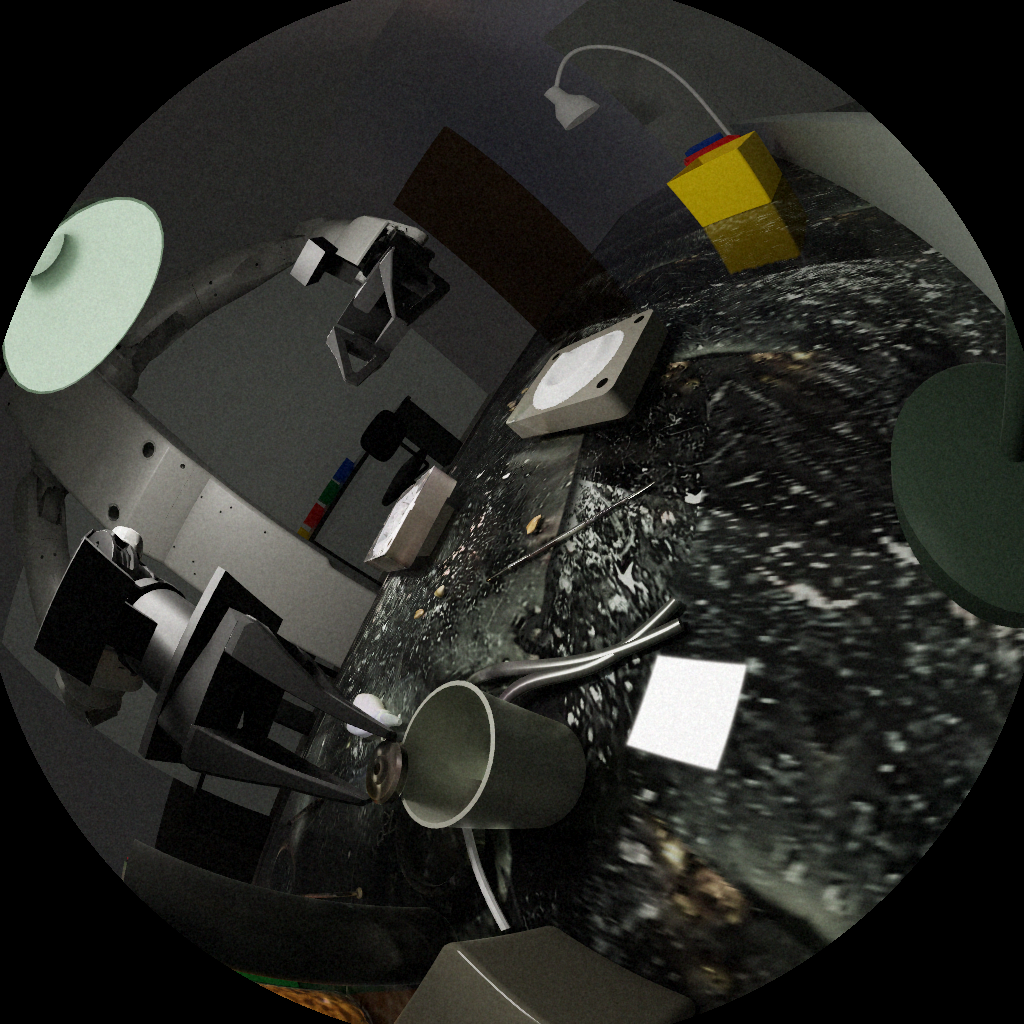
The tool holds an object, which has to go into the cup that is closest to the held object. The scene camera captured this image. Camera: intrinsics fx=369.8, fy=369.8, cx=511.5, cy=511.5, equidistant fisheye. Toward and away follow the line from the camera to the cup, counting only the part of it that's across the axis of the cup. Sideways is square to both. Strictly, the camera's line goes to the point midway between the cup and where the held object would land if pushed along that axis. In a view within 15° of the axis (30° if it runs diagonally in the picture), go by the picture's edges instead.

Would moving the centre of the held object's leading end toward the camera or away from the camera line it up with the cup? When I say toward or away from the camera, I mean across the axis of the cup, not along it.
toward

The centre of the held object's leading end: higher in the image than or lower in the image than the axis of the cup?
lower

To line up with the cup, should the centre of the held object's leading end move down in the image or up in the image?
up

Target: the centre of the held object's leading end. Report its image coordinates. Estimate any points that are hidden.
[391, 772]

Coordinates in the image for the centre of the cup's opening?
[439, 752]

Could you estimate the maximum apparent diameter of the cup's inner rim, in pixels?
140 px

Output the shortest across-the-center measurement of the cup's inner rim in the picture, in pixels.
86 px

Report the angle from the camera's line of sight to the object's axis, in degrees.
63 deg

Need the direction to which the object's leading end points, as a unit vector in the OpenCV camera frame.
[0.71, 0.55, 0.44]

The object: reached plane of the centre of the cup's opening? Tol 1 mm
yes

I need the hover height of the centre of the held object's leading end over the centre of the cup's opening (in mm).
0.5 mm

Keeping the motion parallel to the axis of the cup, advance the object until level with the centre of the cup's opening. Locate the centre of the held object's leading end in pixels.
[392, 773]

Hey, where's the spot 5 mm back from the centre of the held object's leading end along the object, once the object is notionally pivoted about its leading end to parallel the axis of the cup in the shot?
[381, 770]
